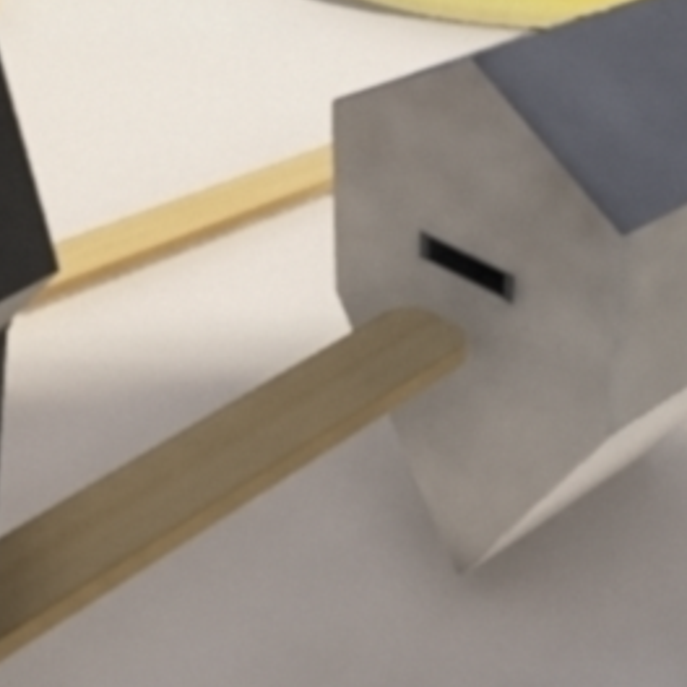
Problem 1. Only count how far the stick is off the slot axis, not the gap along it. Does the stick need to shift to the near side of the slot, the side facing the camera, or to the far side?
far
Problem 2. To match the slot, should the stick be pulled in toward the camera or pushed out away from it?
Pushed out
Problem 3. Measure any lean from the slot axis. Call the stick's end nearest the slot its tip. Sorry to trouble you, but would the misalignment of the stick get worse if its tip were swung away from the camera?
No
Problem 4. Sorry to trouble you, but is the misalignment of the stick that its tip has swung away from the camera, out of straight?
No
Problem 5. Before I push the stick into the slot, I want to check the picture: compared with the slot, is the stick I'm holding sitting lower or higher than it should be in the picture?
lower
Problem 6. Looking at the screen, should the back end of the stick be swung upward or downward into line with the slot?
upward
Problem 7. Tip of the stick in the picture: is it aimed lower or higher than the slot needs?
higher
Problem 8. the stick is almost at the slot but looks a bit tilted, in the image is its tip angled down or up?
its tip is angled up.
